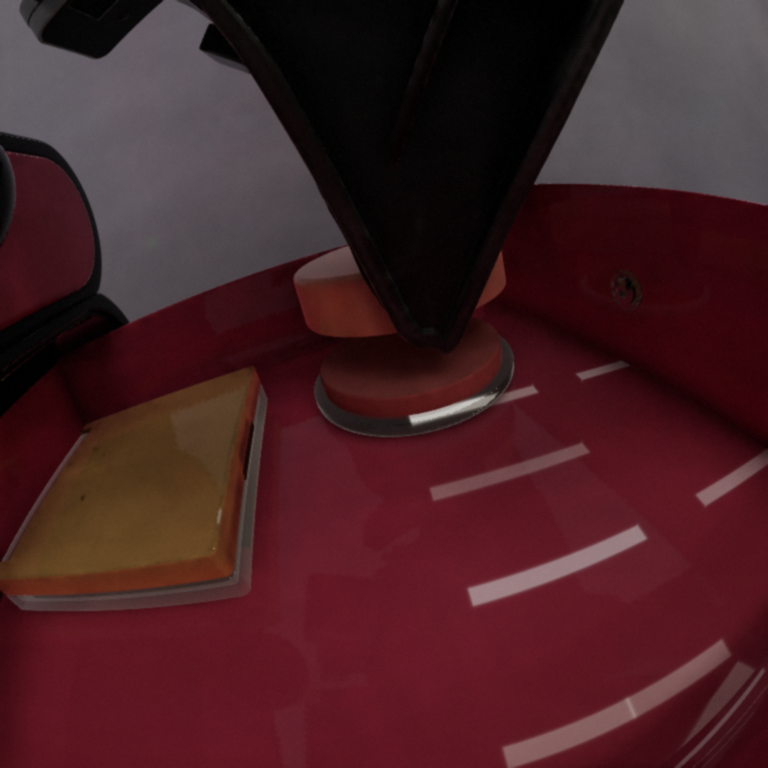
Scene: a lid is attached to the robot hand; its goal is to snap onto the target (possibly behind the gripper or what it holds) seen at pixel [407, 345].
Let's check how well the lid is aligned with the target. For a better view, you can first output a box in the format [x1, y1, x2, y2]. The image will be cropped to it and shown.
[250, 210, 570, 530]
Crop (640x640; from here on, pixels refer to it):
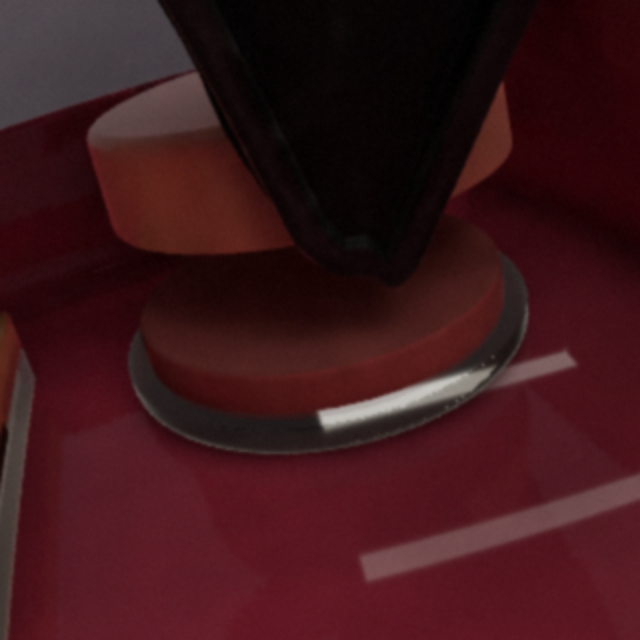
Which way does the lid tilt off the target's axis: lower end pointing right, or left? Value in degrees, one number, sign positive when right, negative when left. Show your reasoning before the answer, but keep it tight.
Lower end at (308, 166)
10 mm back along its center line: (292, 96)
If it were straight, that would be at (293, 96)
The difference has a component of 1.2 px left
At about 7.5 px/mm, that's 1.2 / 7.5 = 0.2 mm
Its tail end leans asin(0.2 / 10) = 1° that way, so its lower end points right
Final answer: 1
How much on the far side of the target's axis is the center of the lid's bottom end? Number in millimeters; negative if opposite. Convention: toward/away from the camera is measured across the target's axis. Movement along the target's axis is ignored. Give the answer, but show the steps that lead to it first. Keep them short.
Lower end at (308, 166), target at (315, 271)
Gap along the axis ≈ 11.5 mm
Pushed straight on, it lands at (324, 241)
Its miss has a component of 27.5 px to the far side
Scale that way ≈ 2.82 px/mm
Offset = 27.5 / 2.82 = 9.8 mm
Final answer: 9.8
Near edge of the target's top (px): (332, 366)
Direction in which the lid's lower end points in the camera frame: [0.23, 0.84, 0.49]
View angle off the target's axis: 66°
